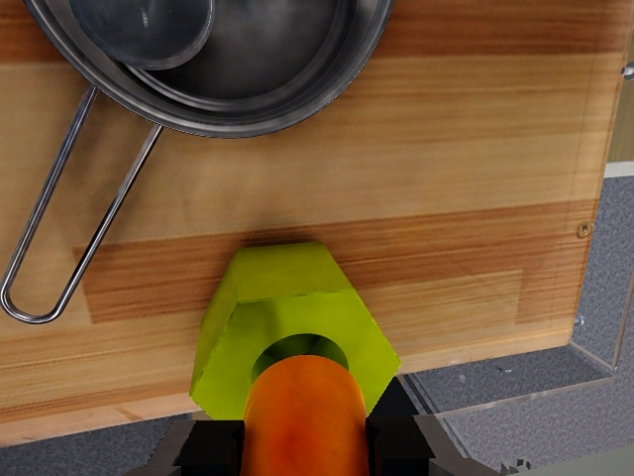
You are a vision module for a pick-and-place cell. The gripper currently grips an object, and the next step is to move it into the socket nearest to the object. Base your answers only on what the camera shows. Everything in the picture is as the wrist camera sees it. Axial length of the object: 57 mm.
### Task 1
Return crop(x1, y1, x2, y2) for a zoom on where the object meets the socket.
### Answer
crop(150, 156, 470, 476)
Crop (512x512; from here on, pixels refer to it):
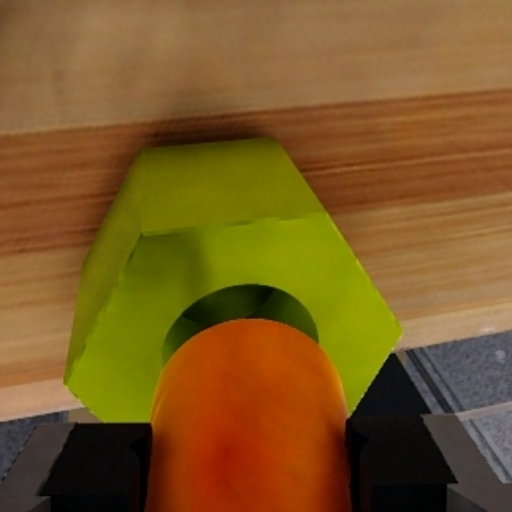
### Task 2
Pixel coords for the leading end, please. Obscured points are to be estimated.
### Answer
(251, 407)
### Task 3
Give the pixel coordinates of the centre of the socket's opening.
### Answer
(242, 358)
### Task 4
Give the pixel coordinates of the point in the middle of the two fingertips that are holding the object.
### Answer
(249, 462)
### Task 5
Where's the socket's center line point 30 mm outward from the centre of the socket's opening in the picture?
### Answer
(276, 490)
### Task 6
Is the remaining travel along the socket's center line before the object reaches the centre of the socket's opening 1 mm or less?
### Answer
No
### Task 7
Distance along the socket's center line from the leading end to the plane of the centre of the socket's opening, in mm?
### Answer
18.8 mm
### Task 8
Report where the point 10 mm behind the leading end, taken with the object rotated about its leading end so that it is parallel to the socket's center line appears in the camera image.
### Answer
(263, 456)
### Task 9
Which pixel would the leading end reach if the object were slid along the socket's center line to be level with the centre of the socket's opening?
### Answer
(233, 335)
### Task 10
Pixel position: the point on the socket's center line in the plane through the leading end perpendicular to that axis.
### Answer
(261, 432)
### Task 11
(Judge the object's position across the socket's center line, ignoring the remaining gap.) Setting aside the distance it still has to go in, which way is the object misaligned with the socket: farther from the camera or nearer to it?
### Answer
Nearer
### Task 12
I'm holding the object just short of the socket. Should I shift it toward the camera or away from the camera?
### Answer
I should shift it away from the camera.
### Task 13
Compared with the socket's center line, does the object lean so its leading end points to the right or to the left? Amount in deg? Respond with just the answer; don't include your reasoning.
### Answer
8° right
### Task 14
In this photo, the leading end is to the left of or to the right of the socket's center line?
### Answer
Left
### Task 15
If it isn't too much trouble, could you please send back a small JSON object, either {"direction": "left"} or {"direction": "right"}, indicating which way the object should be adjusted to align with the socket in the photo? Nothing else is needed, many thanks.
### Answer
{"direction": "right"}
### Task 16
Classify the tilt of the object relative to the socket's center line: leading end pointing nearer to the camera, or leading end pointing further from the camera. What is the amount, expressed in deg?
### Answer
8° further
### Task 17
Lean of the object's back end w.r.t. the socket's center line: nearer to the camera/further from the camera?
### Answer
Nearer
